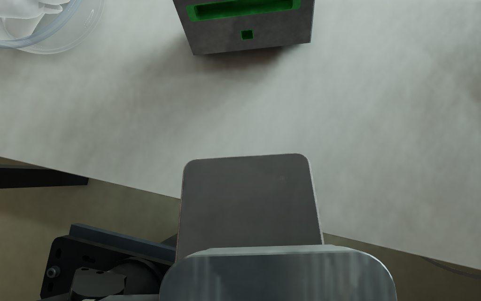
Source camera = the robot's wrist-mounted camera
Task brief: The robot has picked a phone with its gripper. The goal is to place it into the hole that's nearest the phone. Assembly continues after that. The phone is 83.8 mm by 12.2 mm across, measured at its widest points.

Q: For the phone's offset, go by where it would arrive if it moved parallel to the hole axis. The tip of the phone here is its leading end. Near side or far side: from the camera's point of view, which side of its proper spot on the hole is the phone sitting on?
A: Far side

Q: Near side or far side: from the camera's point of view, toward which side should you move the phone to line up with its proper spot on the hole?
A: Near side

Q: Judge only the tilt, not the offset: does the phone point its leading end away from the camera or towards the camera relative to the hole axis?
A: away

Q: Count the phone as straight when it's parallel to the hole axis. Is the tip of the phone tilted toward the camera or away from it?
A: away

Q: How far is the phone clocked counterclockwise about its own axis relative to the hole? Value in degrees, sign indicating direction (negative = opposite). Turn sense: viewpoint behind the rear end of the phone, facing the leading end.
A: -3

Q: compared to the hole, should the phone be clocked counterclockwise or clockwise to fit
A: counterclockwise
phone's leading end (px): (246, 159)
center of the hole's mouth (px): (243, 7)
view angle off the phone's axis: 59°
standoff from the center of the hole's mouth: 145 mm
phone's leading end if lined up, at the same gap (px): (246, 156)
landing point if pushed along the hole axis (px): (242, 12)
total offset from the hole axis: 5 mm
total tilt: 6°
